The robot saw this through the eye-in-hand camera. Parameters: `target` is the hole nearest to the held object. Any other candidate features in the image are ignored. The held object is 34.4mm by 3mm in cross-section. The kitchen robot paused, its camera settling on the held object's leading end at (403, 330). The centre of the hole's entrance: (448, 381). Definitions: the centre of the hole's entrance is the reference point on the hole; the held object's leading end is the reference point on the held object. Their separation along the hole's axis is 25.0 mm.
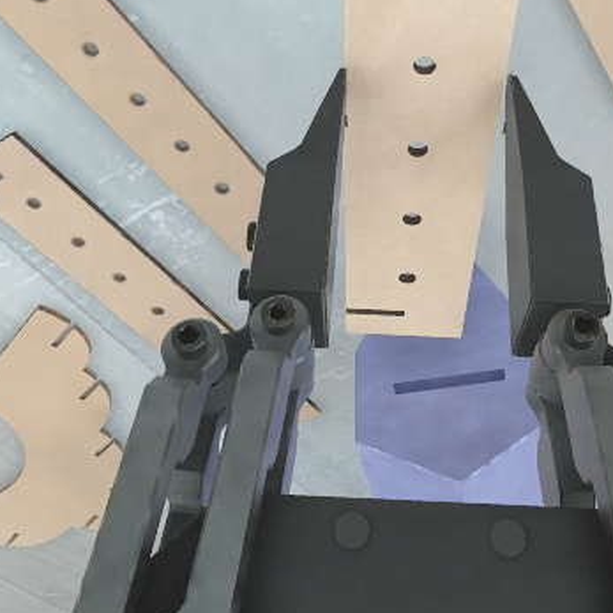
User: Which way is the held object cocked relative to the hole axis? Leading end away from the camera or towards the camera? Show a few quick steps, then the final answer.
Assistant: If it were straight, the held object would be seen about 42° from end-on
It's seen about 34° from end-on
Its rear end leans 42 - 34 = 8° towards the camera, so its leading end points away from the camera
Answer: Away
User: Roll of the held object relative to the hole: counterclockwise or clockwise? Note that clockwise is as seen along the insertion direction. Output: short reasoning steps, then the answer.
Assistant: Across its leading end, its midline runs from (346, 328) to (460, 333)
Matched to the hole, that would run from (346, 331) to (460, 330)
So it's rolled about 4° clockwise
Answer: Clockwise
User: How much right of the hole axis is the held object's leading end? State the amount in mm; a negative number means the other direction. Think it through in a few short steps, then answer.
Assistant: Leading end at (403, 330), hole at (448, 381)
Gap along the axis ≈ 25.0 mm
Pushed straight in, it lands at (416, 383)
Its miss has a component of 32.2 px left
Scale that way ≈ 3.15 px/mm
Offset = 32.2 / 3.15 = 10.2 mm
Answer: -10.2
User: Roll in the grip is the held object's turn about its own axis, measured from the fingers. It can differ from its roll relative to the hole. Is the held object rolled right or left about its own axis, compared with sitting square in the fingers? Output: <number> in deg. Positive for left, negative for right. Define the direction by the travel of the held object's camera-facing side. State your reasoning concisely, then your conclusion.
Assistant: Across its leading end, its midline runs from (346, 328) to (460, 333)
Square in the fingers, that would run from (346, 328) to (460, 333)
So it's rolled about 0°
Answer: 0
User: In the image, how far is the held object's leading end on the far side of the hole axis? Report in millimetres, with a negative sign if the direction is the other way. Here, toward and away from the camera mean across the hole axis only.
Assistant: 2.2
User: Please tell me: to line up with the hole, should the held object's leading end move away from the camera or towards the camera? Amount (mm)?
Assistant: Towards, 2.2 mm
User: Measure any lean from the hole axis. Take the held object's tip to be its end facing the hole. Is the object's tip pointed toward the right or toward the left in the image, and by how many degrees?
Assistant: Toward the left, 11°
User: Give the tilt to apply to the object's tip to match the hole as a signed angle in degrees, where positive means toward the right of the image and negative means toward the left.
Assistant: +11°
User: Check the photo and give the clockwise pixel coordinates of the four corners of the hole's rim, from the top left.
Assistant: (392, 383), (504, 368), (506, 379), (393, 394)
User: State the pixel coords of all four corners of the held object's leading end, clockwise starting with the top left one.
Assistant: (346, 324), (460, 329), (460, 337), (346, 332)
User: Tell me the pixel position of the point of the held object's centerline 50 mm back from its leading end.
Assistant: (412, 220)
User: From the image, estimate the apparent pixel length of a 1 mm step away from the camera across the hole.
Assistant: 2.6
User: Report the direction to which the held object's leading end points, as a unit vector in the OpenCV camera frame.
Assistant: [-0.03, 0.73, 0.68]
